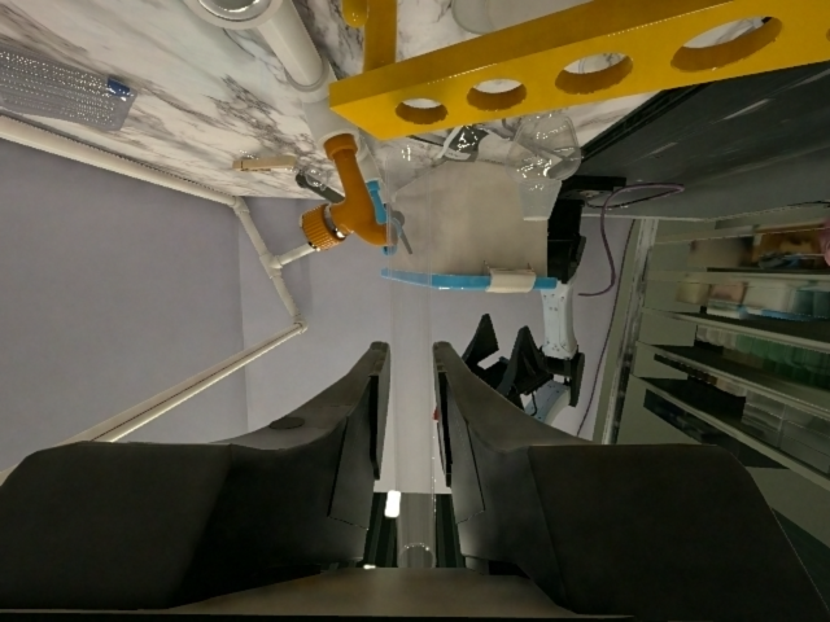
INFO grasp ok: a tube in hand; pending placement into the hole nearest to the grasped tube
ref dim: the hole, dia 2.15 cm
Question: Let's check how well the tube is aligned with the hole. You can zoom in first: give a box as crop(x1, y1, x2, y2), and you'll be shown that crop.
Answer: crop(250, 50, 530, 330)
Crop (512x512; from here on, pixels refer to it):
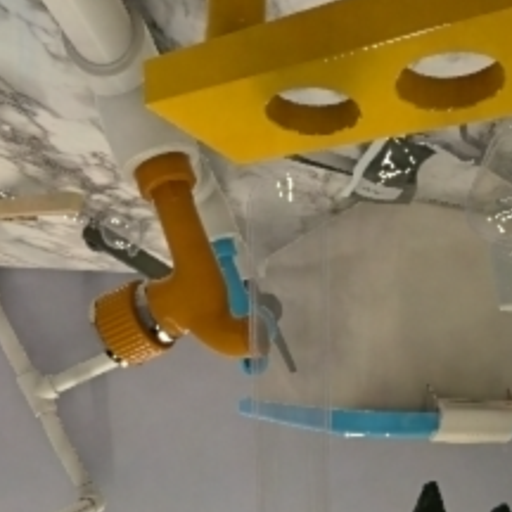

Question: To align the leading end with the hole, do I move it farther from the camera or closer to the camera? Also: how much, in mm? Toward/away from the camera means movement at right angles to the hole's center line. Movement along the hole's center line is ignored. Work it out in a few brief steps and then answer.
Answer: Leading end at (286, 172), hole at (313, 113)
Gap along the axis ≈ 13.0 mm
Pushed straight in, it lands at (288, 113)
Its miss has a component of 1.3 px farther from the camera
Scale that way ≈ 2.04 px/mm
Offset = 1.3 / 2.04 = 0.6 mm
Answer: Closer, 0.6 mm

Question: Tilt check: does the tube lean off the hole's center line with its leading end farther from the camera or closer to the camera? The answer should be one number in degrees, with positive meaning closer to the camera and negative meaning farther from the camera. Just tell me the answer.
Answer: -2

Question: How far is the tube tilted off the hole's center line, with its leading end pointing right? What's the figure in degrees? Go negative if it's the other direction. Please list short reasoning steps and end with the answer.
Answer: Leading end at (286, 172)
50 mm back along its center line: (291, 385)
If it were straight, that would be at (278, 385)
The difference has a component of 12.9 px right
At about 4.01 px/mm, that's 12.9 / 4.01 = 3.2 mm
Its tail end leans asin(3.2 / 50) = 4° that way, so its leading end points left
Answer: -4
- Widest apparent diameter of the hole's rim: 94 px
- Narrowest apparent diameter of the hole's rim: 45 px
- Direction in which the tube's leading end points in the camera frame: [-0.02, -0.99, -0.11]
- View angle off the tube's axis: 68°
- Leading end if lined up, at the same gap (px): (310, 172)
